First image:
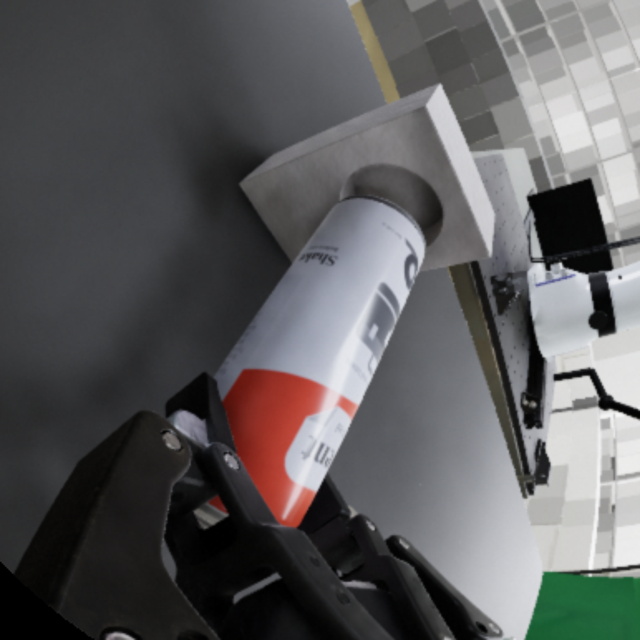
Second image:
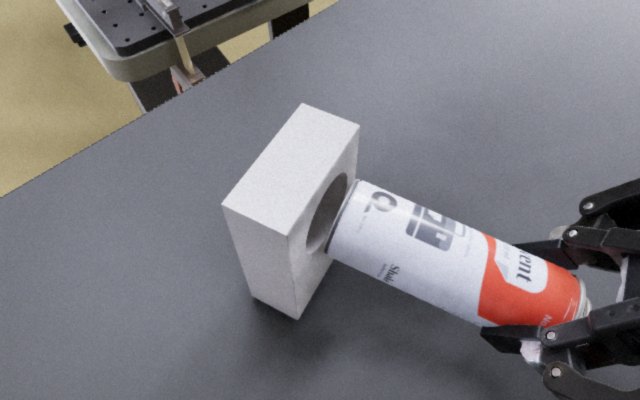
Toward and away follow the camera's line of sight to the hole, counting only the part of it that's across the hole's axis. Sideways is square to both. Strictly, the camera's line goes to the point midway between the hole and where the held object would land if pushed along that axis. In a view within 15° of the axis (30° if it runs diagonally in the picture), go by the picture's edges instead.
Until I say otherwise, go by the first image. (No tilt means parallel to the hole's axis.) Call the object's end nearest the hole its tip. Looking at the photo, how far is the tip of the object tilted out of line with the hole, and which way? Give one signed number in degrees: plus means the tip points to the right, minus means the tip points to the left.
2°
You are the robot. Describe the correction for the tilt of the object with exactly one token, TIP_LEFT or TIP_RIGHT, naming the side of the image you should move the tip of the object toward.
TIP_LEFT
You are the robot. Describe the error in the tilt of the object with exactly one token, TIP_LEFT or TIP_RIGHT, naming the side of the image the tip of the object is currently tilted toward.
TIP_RIGHT
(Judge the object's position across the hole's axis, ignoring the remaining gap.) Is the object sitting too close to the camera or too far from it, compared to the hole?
Too far
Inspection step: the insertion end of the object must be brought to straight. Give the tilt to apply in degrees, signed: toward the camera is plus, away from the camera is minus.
-8°
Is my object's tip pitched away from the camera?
No.
